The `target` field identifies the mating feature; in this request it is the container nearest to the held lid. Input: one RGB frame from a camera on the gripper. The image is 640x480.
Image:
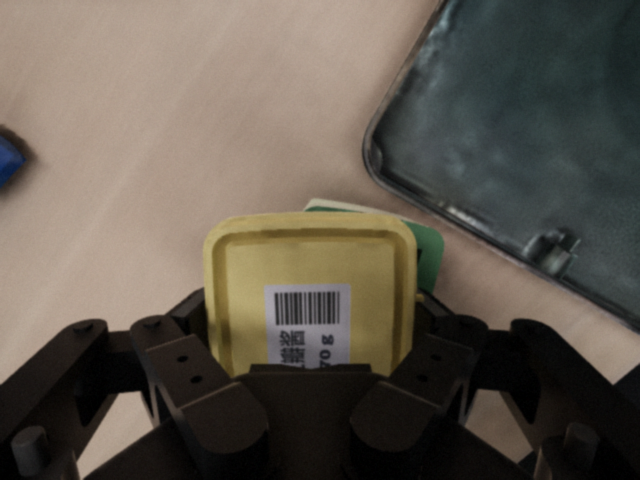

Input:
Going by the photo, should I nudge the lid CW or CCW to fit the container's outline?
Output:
Nudge it 10.8° CW.
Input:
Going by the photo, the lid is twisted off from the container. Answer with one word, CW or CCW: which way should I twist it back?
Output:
CW
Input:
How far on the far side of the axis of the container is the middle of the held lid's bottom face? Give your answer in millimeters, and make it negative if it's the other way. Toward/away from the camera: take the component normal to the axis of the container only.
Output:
-7.7
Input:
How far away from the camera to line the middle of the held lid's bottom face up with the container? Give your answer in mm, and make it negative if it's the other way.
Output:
7.7
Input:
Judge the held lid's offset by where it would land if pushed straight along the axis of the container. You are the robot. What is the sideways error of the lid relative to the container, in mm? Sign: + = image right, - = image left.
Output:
-17.7 mm
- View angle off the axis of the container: 27.4°
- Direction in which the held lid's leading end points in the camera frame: [-0.03, -0.27, 0.96]
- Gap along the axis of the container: 32.5 mm
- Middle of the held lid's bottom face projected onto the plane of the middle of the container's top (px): [315, 292]
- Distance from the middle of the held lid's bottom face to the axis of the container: 19.3 mm
